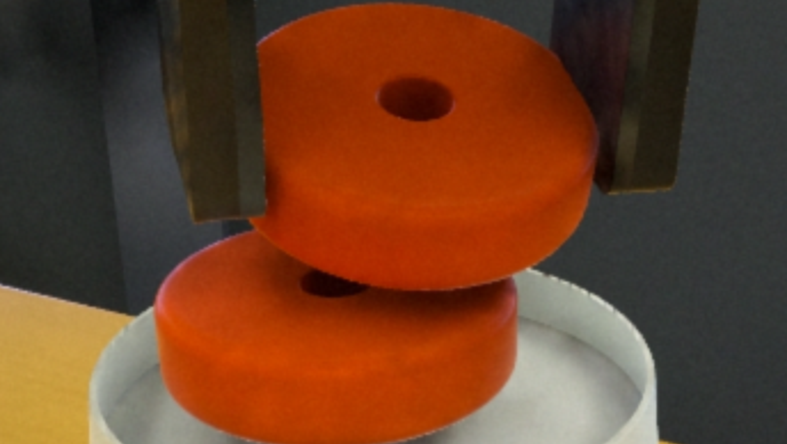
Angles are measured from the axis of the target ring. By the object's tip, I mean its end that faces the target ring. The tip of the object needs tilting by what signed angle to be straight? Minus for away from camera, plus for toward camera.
+17°
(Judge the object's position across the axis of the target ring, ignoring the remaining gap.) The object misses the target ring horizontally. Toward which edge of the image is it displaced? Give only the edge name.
right
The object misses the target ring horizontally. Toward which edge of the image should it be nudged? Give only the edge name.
left
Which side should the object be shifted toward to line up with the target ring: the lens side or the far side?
the lens side
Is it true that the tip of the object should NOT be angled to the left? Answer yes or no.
yes
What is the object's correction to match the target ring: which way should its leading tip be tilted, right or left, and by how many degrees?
Right, 5 degrees
